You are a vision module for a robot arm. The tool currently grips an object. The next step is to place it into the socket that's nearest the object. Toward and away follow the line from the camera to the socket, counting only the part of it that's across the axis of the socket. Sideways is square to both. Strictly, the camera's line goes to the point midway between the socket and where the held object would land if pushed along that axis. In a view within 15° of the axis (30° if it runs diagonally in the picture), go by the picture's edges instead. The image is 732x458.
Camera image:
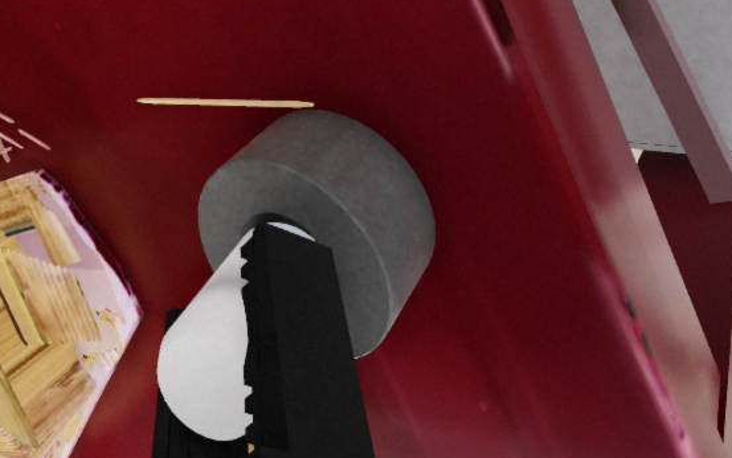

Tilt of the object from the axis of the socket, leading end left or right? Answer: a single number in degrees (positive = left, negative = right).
4

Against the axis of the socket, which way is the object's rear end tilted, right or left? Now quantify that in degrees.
Right, 4°

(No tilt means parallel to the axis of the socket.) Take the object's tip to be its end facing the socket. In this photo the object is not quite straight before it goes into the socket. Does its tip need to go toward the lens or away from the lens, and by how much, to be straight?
Toward the lens, 12°

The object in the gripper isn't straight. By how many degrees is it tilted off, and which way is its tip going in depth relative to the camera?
12°, tip away from the camera

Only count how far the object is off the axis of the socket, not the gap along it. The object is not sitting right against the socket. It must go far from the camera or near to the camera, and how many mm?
Far from the camera, by 9.3 mm.

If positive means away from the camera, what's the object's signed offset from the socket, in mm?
-9.3 mm

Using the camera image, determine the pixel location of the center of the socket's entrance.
(286, 263)

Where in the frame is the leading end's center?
(284, 273)

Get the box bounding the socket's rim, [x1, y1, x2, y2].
[240, 212, 335, 313]

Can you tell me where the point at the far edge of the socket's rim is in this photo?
(263, 290)

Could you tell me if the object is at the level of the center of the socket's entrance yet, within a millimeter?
No

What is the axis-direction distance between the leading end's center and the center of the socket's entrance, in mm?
9.0 mm

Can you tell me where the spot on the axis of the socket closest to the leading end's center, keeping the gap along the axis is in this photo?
(263, 290)

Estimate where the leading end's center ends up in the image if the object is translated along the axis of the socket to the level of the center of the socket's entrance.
(307, 246)
